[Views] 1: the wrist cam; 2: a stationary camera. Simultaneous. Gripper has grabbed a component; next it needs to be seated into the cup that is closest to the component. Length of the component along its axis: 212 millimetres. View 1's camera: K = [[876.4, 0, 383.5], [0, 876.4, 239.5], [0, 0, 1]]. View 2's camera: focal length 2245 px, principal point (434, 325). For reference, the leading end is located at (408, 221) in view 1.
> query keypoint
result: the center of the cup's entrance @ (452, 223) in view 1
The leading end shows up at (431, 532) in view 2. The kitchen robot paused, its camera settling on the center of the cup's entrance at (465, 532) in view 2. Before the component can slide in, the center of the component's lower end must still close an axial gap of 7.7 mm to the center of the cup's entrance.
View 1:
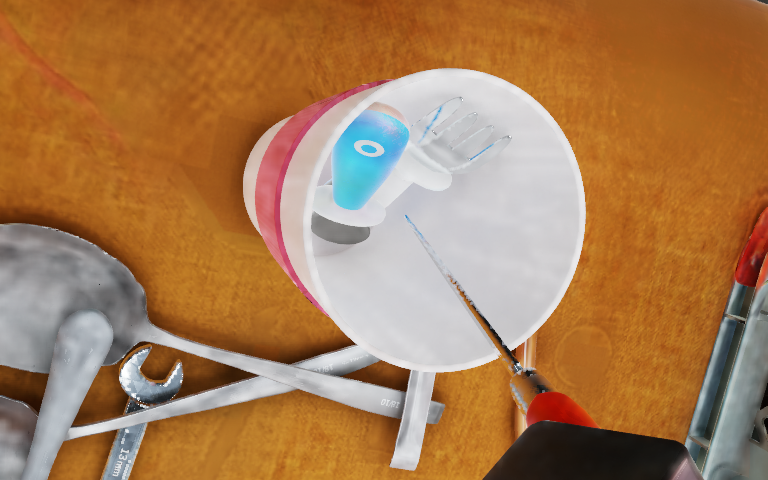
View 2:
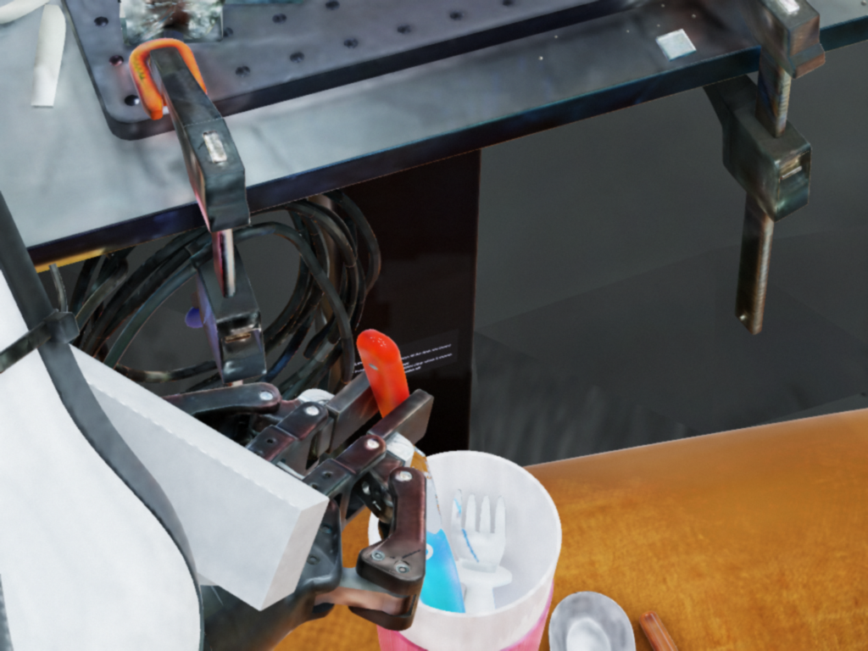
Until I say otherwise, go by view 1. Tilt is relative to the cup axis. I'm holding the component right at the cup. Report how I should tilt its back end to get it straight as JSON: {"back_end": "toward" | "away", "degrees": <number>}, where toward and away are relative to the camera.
{"back_end": "away", "degrees": 8}
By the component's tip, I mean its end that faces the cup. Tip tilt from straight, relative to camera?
8° away from the camera.
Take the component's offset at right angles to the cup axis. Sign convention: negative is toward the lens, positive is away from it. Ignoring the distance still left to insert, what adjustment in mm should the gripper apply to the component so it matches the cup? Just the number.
16.2
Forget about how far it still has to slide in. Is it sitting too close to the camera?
Yes
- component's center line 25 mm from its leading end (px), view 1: (425, 244)
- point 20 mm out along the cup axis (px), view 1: (480, 230)
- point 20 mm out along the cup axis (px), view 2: (465, 509)
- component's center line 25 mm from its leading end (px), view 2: (425, 513)
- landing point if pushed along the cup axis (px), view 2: (431, 540)
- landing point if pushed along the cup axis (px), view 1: (399, 218)
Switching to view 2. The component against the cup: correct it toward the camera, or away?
away
